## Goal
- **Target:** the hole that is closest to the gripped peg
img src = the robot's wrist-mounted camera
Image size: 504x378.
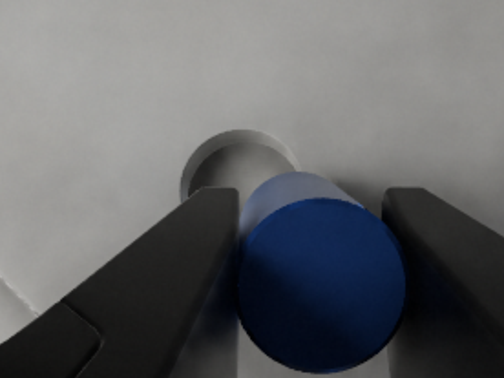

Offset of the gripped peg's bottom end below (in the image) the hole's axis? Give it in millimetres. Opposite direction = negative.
6.7
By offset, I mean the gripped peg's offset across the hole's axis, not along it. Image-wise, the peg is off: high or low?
Low
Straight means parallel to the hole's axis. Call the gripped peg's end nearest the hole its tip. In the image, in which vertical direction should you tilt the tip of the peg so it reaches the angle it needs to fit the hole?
Down
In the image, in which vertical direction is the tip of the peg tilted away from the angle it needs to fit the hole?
Up
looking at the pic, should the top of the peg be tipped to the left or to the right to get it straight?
left
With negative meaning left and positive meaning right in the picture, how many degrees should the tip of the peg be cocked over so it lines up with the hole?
4°
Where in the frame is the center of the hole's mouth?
(241, 188)
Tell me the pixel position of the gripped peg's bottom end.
(297, 230)
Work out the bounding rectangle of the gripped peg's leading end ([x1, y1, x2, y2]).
[238, 171, 355, 288]
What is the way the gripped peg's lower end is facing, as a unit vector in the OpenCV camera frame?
[-0.01, -0.07, 1.00]
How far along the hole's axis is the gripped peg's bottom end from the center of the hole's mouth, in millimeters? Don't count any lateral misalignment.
Can't tell exactly when looking along the axis: roughly 0 to 12 mm. A look from the side would settle it.
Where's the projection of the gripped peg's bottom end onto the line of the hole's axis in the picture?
(238, 183)
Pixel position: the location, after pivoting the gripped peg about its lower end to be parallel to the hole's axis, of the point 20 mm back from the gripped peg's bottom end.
(291, 201)
